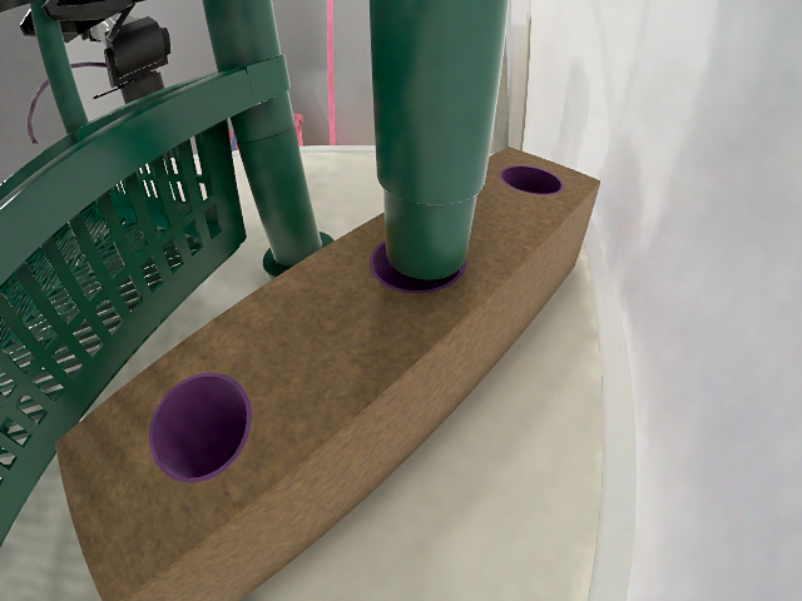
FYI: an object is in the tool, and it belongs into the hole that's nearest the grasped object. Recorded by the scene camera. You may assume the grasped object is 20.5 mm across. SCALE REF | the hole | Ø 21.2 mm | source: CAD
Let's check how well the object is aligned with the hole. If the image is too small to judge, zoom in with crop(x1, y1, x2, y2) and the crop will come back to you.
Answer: crop(160, 0, 630, 470)
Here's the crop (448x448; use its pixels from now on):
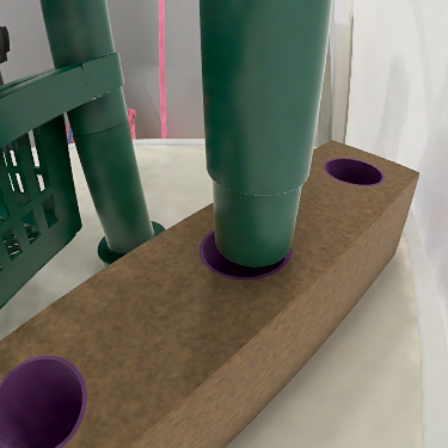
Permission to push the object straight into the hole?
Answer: Not yet. Tilt the object's tail end 3° left and 5° away from the camera, pivoting on its leading end. Move the object 2 mm left and 1 mm away from the camera. Then guide it straight in.
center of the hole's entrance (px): (245, 247)
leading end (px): (253, 239)
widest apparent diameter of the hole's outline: 86 px
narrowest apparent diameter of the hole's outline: 54 px
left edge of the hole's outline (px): (202, 247)
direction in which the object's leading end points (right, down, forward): [0.00, 0.63, 0.78]
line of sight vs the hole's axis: 51°
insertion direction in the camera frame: [0.05, 0.70, 0.72]
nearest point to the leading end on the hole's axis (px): (245, 236)
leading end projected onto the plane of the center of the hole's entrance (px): (253, 249)
